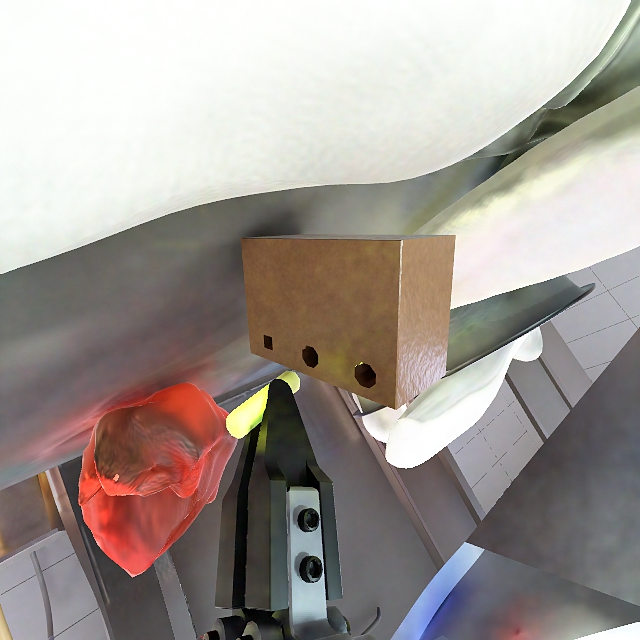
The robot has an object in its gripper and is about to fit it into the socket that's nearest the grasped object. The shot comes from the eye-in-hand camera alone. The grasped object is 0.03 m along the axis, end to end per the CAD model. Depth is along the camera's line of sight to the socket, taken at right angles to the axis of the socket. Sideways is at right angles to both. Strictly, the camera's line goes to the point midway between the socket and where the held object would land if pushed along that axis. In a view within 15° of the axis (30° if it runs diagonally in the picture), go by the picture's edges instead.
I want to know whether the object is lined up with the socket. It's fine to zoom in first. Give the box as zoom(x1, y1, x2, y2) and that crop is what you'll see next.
zoom(180, 290, 340, 450)
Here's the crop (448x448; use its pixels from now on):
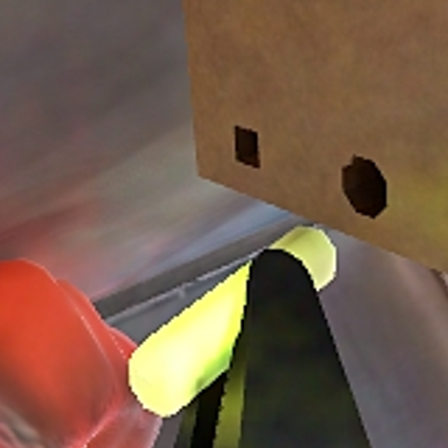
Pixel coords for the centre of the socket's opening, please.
[364, 186]
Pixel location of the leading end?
[316, 249]
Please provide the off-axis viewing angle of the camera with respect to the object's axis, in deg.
51 degrees
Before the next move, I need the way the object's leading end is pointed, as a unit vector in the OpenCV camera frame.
[0.56, -0.36, 0.75]
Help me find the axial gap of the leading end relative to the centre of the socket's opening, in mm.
11.4 mm
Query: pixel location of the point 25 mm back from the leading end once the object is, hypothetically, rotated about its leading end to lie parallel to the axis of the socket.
[152, 321]
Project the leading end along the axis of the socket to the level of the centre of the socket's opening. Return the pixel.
[377, 222]
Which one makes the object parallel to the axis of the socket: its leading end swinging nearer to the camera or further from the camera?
nearer
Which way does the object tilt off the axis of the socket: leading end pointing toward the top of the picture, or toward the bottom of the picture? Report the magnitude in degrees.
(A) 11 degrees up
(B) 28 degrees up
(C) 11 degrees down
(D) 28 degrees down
A
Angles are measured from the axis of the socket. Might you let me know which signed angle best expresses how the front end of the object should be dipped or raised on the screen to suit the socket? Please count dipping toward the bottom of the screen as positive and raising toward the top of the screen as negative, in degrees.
+11°
